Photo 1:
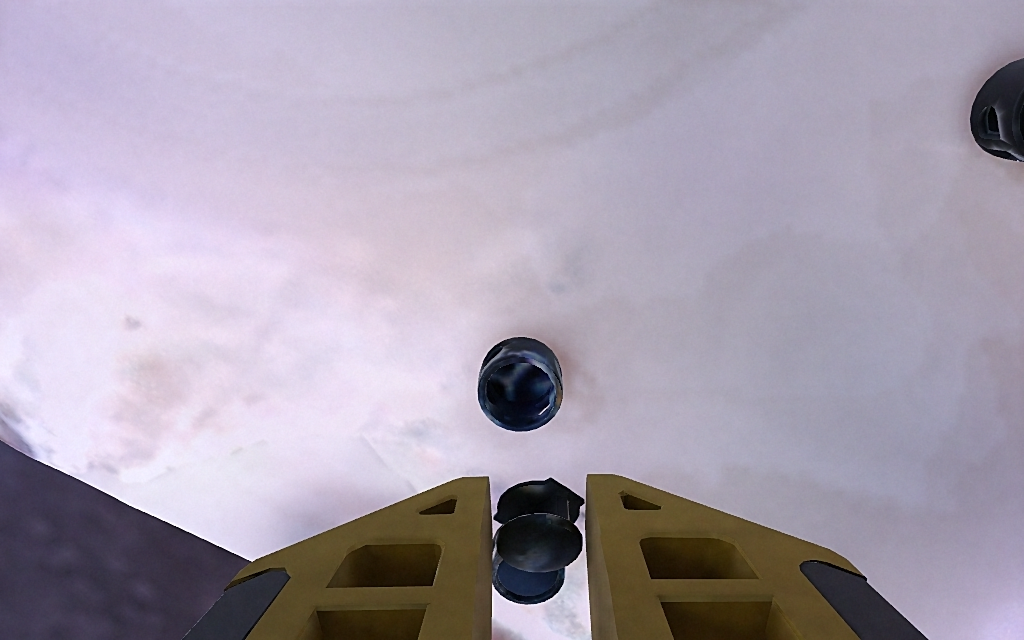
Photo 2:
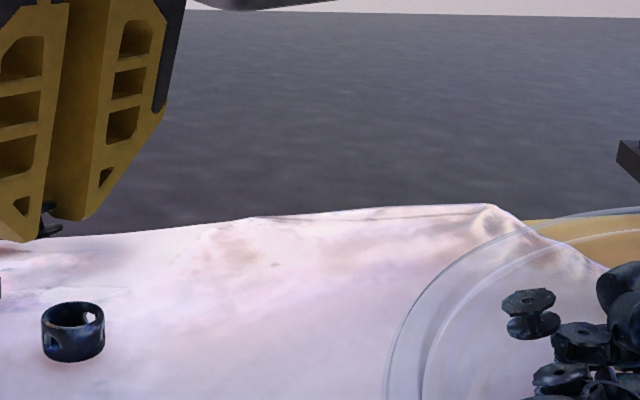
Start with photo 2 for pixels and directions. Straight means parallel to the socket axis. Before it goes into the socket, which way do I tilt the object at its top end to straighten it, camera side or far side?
Camera side
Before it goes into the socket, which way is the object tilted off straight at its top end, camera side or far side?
Far side
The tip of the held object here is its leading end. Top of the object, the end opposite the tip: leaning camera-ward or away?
Away
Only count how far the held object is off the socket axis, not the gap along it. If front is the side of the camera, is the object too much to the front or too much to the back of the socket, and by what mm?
Too much to the back, 4.5 mm.
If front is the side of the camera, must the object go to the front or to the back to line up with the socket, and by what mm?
To the front, 4.5 mm.
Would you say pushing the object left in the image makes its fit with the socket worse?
Yes
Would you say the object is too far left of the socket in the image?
Yes
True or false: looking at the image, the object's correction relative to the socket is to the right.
True
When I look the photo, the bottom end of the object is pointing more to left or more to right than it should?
right
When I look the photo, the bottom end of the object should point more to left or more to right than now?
left
